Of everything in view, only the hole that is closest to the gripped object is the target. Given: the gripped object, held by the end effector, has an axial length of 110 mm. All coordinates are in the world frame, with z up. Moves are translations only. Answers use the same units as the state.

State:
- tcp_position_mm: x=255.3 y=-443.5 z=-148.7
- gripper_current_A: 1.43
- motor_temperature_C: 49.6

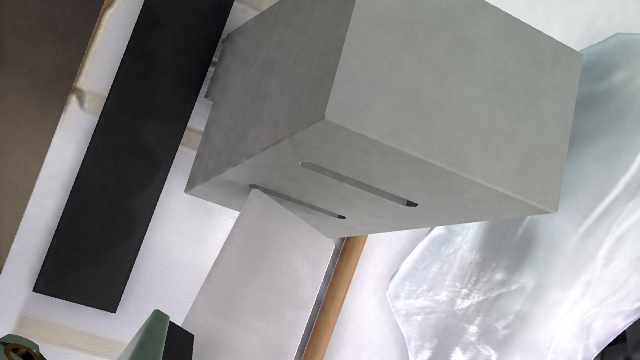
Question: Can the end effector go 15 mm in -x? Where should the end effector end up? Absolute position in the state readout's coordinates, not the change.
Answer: x=240.3 y=-443.5 z=-148.7

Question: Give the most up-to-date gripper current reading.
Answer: 1.43 A
